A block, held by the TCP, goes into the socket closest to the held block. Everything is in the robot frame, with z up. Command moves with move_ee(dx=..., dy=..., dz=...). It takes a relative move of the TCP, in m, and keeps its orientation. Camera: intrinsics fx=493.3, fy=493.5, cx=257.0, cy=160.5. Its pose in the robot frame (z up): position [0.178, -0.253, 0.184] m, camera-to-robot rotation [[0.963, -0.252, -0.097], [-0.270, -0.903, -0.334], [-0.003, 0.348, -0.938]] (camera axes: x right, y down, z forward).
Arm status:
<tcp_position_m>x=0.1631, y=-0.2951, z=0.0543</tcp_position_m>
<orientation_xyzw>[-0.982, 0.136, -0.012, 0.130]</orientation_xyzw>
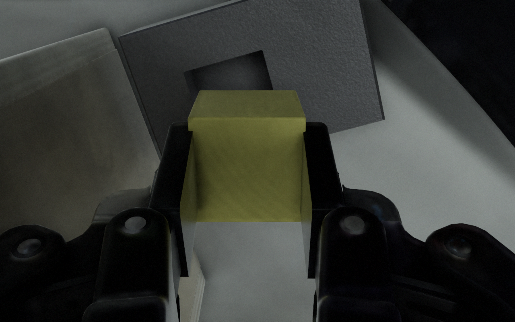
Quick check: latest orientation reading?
[-0.982, 0.136, -0.012, 0.130]
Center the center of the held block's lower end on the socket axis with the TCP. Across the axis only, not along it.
move_ee(dx=-0.0053, dy=0.0041, dz=0.0000)
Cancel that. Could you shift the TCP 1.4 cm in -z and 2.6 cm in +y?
move_ee(dx=0.0000, dy=0.0260, dz=-0.0140)
